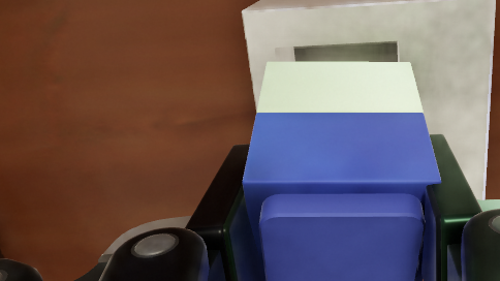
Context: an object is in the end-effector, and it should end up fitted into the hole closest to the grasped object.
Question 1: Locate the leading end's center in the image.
(338, 119)
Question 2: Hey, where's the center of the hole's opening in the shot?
(340, 103)
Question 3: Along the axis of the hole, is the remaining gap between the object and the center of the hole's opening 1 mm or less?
No
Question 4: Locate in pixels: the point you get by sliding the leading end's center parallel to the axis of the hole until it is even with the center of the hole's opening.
(343, 97)
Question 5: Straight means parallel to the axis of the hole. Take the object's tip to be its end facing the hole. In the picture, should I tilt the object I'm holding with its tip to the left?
No
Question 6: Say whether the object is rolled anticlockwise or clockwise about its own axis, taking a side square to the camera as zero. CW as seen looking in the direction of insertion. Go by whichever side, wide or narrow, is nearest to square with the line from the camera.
Clockwise
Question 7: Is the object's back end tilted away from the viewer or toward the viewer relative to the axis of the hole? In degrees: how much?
13 degrees away
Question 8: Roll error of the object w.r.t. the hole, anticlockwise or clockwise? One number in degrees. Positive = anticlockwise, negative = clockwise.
-5
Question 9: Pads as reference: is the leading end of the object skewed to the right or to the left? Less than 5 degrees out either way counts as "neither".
neither
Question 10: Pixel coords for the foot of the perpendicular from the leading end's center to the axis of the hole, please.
(334, 126)
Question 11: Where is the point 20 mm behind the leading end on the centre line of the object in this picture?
(339, 175)
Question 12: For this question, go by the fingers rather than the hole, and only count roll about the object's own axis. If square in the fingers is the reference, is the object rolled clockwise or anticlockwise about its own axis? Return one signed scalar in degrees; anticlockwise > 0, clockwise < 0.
-4
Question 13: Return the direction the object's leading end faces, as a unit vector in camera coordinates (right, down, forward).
[-0.02, -0.63, 0.78]
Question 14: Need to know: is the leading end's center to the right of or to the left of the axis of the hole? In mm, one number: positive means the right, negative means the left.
0.5
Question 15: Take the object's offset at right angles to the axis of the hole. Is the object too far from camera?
No
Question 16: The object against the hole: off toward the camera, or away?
toward the camera
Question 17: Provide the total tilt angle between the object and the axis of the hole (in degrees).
15
